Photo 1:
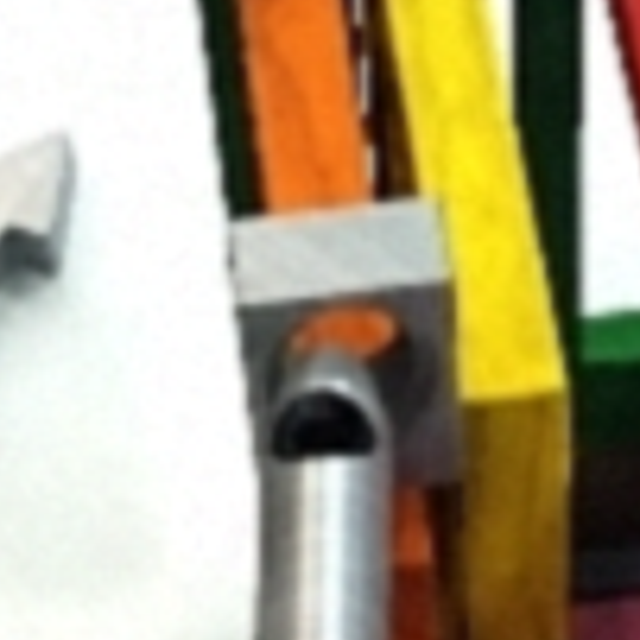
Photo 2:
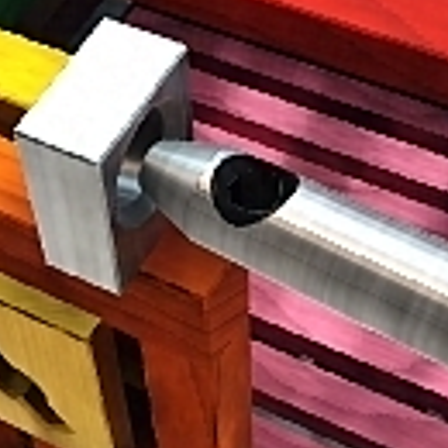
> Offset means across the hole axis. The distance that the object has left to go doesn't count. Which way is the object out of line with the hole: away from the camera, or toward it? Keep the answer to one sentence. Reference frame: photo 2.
It is out of line toward the camera.
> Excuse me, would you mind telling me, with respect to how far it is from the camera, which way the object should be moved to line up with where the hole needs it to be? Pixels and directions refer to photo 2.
Farther from the camera
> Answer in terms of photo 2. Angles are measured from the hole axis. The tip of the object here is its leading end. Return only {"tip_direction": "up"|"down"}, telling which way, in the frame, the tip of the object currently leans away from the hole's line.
{"tip_direction": "up"}
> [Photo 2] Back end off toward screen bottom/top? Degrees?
Toward screen bottom, 4°
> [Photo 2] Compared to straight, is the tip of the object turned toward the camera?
No
